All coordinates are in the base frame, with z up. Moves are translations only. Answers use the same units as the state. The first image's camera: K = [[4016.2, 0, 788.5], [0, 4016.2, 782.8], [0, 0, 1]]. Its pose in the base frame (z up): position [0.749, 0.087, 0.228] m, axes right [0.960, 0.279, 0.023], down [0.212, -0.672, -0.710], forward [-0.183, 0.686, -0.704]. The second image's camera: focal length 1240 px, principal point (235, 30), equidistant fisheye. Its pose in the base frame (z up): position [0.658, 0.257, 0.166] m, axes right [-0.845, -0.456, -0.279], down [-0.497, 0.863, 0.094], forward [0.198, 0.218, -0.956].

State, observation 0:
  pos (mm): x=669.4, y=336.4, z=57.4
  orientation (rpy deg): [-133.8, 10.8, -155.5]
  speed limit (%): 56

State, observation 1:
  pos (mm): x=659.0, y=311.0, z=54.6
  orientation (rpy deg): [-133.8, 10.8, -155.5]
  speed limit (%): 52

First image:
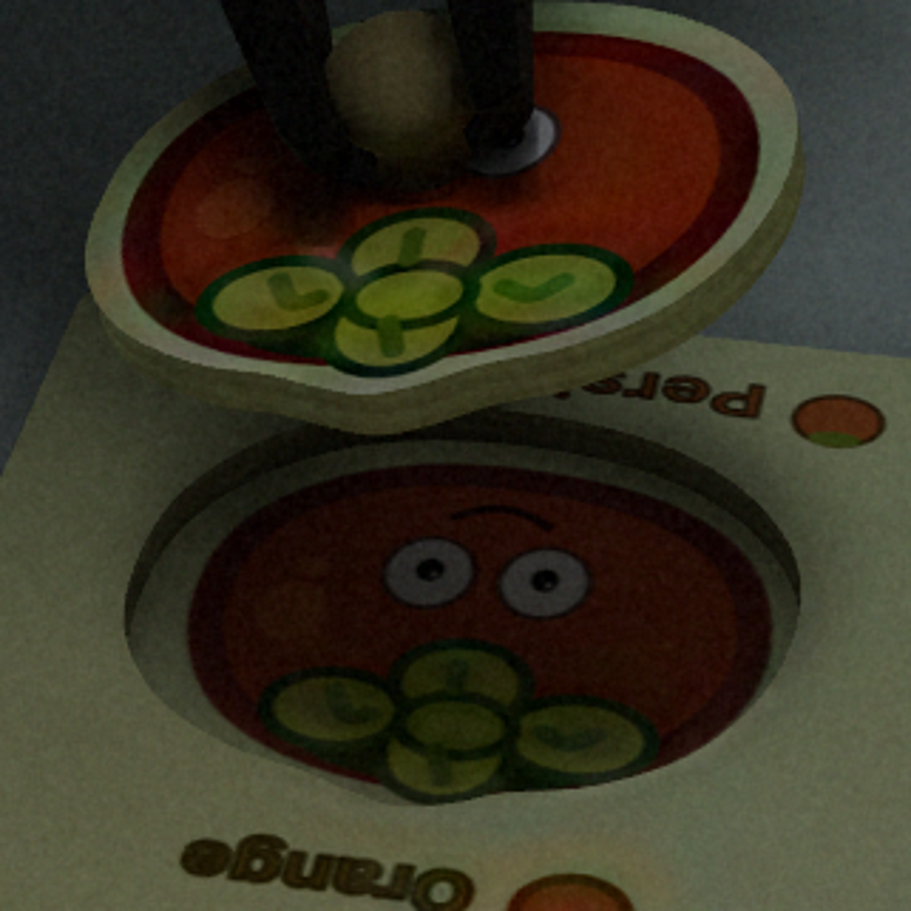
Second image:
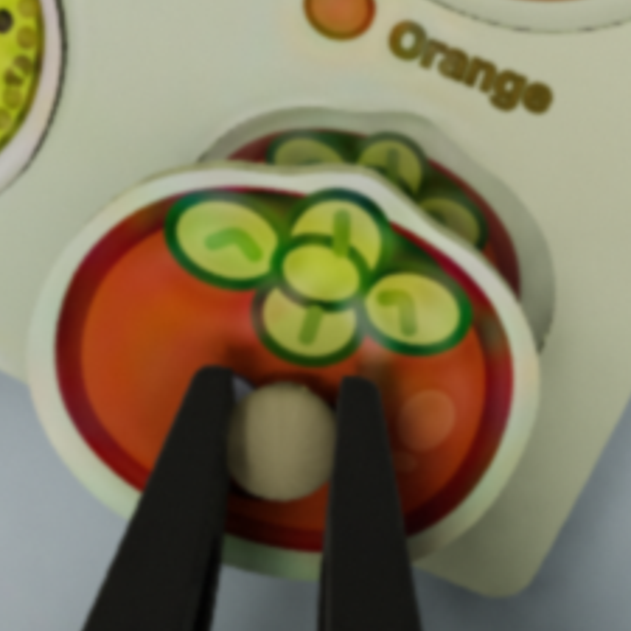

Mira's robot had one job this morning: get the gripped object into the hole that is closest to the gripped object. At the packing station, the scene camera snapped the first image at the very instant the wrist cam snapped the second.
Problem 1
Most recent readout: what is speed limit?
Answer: 52%
